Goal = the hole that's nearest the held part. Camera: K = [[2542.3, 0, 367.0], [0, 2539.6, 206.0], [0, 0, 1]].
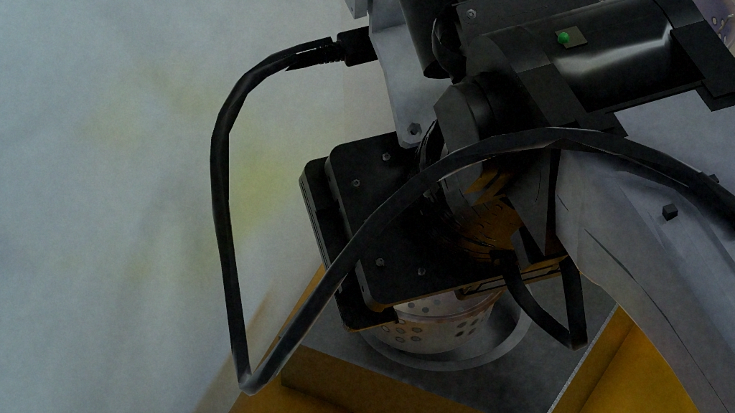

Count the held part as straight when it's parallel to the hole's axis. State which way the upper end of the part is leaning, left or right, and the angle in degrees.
Right, 4 degrees

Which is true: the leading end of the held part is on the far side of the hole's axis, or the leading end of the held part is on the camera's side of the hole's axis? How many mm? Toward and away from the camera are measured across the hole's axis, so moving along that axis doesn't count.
Camera's side, 1.2 mm

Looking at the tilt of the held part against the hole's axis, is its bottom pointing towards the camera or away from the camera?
Away

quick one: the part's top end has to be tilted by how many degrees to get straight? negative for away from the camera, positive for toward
-10°

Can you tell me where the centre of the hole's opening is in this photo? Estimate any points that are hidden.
(442, 304)

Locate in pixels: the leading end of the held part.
(422, 298)

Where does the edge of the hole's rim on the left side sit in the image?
(364, 304)

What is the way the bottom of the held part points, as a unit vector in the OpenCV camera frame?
[-0.05, 0.60, 0.80]

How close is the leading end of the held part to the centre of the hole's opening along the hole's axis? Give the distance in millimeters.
5.2 mm

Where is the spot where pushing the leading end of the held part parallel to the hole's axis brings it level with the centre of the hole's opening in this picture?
(422, 306)
